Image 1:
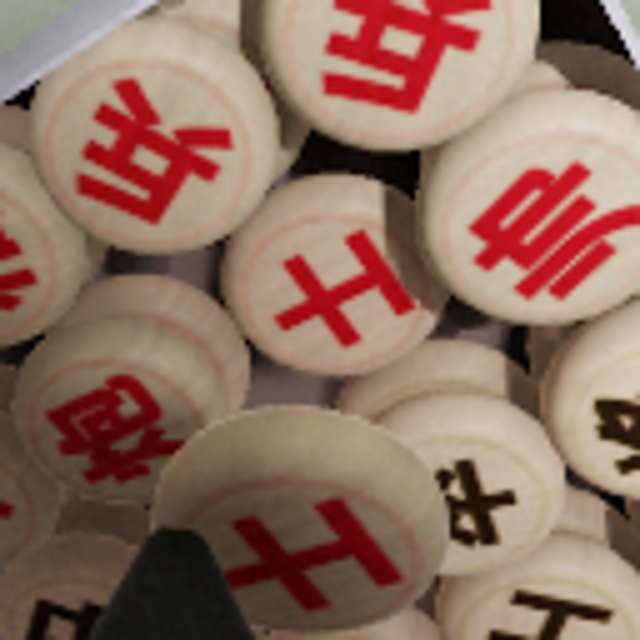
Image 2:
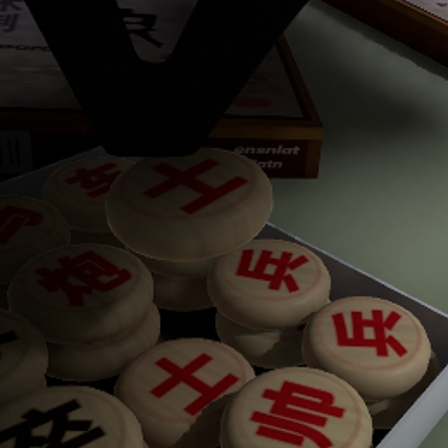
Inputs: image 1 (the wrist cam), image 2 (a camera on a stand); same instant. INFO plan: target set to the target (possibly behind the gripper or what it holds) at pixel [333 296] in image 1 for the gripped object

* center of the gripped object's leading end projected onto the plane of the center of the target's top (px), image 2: (190, 368)
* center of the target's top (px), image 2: (188, 378)
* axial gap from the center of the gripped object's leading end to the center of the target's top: 35.1 mm
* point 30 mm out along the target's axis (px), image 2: (191, 253)

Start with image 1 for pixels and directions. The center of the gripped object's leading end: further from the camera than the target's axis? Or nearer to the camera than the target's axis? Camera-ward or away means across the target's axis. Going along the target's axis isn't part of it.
nearer
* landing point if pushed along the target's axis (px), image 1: (312, 289)
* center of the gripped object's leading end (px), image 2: (194, 220)
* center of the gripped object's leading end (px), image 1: (300, 491)

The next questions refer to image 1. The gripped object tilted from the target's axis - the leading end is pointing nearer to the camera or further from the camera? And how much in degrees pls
8 deg nearer

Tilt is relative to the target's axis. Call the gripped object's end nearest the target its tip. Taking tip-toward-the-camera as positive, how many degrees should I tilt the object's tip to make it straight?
-8 degrees
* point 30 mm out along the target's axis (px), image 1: (327, 464)
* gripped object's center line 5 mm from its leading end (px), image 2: (191, 196)
